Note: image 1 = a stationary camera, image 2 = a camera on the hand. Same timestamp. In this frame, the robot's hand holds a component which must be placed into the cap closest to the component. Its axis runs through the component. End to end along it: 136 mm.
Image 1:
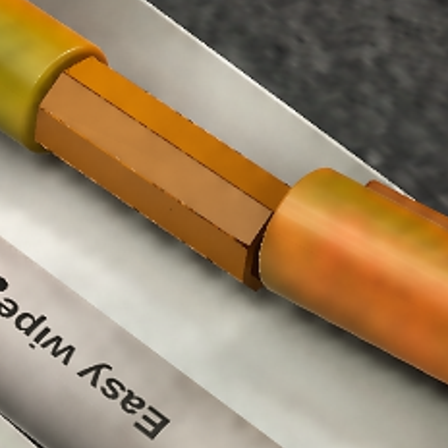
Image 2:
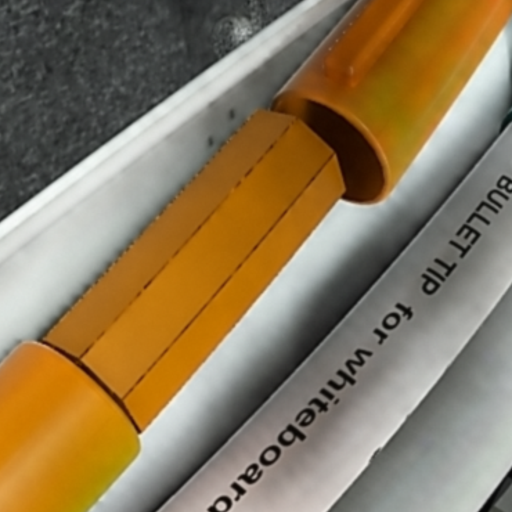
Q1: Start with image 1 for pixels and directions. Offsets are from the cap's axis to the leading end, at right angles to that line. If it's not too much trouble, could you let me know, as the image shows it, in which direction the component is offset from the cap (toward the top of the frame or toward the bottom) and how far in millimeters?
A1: Toward the bottom of the frame, 2.7 mm

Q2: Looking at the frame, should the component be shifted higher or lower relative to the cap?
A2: Higher

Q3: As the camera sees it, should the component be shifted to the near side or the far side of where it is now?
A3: the near side

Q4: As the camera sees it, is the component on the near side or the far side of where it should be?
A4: the far side

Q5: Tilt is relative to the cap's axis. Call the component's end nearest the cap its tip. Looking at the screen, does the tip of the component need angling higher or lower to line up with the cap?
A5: Higher

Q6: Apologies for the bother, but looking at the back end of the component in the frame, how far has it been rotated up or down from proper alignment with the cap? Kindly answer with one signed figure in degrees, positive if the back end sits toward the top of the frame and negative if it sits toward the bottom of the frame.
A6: +5°
